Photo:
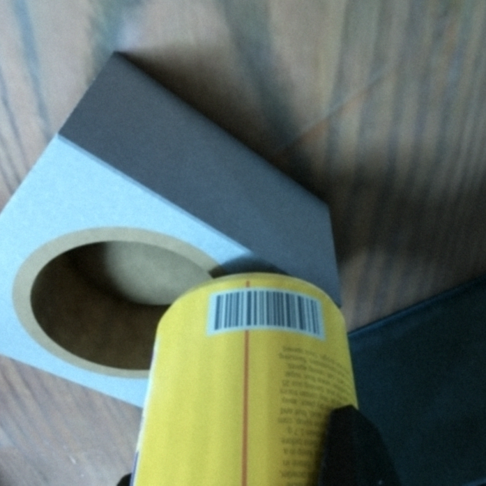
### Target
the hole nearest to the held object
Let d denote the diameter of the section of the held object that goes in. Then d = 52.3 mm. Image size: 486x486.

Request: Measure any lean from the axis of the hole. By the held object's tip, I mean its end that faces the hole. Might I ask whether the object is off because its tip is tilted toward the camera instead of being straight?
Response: Yes

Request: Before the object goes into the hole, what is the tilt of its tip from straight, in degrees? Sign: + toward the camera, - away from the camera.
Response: +8°

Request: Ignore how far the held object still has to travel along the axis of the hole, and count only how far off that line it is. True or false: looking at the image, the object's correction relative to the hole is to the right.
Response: False

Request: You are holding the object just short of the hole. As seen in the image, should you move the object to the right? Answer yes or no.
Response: No

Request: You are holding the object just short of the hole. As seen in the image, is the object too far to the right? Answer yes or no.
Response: Yes

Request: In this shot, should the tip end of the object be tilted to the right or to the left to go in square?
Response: It should be tilted to the right.

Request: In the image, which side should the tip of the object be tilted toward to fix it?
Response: Right
